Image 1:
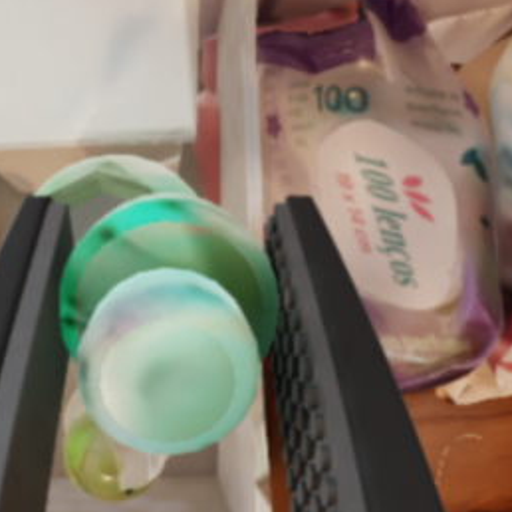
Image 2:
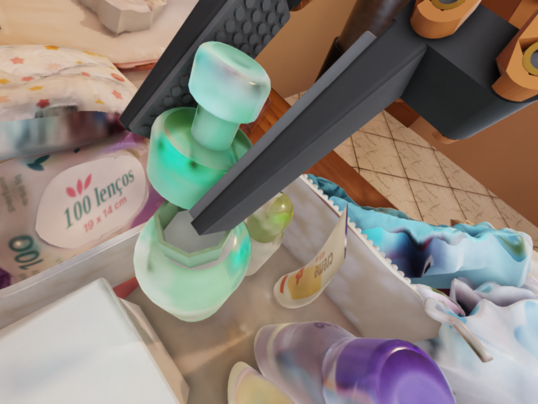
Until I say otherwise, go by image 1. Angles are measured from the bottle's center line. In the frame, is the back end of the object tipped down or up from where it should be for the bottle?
down

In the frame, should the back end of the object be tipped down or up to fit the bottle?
up

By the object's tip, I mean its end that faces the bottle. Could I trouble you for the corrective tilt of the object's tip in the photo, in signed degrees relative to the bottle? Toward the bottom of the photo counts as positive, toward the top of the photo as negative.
+15°

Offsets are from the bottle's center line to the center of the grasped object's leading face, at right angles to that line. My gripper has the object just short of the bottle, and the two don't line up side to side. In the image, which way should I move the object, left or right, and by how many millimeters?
Left, 13 mm

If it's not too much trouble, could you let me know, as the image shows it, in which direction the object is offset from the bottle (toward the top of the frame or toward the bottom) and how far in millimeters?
Toward the bottom of the frame, 9 mm

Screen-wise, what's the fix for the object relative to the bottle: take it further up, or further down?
Take it further up on the screen.
